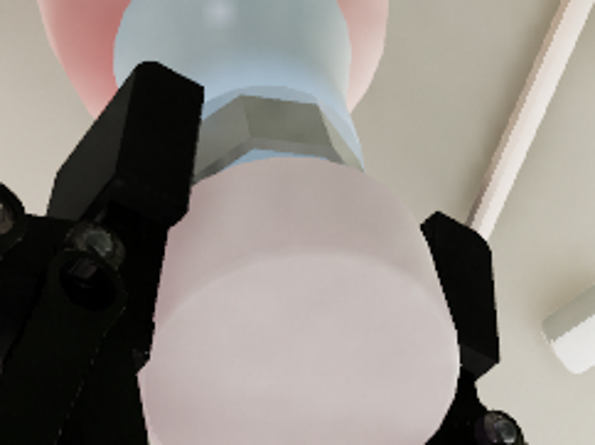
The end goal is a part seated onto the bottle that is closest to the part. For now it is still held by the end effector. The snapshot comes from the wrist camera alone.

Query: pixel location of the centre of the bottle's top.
[273, 231]

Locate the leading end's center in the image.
[283, 286]

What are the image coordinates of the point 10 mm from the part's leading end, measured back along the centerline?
[293, 346]

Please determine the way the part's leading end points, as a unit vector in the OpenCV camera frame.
[-0.12, -0.52, 0.85]

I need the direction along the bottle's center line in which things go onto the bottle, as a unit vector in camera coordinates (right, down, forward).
[-0.15, -0.45, 0.88]

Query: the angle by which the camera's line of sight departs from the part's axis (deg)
35 deg

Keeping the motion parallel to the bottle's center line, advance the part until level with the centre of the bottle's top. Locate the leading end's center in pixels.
[261, 193]

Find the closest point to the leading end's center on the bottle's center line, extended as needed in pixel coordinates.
[297, 329]

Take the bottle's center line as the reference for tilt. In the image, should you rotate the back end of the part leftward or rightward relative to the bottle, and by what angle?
Rightward, 2°

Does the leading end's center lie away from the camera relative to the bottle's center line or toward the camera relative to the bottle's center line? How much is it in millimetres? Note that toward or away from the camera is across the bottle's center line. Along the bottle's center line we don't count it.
toward, 5.2 mm

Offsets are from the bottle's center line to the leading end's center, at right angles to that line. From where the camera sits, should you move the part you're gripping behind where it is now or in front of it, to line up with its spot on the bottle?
Behind

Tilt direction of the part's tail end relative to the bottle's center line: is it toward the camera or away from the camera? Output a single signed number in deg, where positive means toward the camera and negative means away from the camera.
-4

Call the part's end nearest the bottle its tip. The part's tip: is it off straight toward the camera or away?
Toward, by 4°.
